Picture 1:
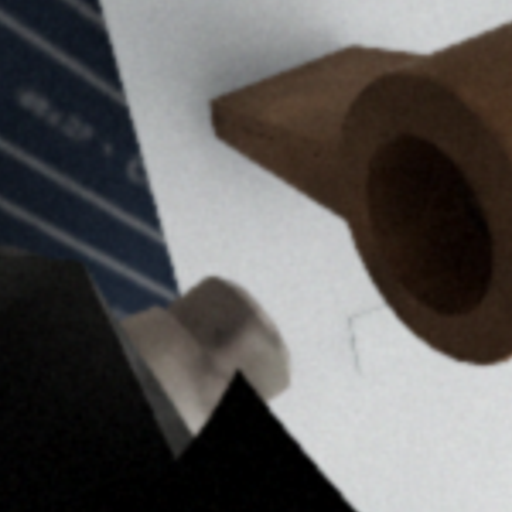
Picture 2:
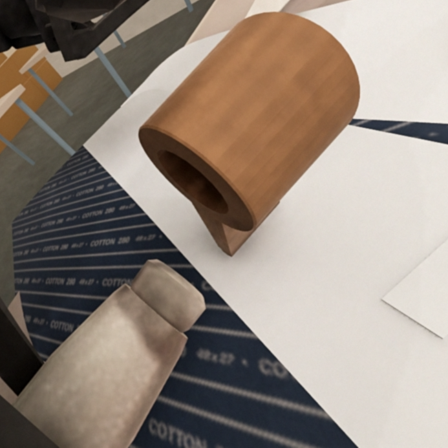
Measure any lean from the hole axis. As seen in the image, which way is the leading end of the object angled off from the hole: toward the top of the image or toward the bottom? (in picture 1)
top
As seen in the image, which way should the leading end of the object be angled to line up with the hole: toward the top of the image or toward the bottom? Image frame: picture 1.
bottom
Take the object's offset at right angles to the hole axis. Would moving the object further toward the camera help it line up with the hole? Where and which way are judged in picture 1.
Yes
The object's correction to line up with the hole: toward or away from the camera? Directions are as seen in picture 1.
Toward
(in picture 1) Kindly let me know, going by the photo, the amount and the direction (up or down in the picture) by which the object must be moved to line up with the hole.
Up, 2.9 mm
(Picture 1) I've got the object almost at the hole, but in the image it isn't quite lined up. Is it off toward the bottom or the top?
bottom
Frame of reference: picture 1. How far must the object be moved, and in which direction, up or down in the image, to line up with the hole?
2.9 mm up
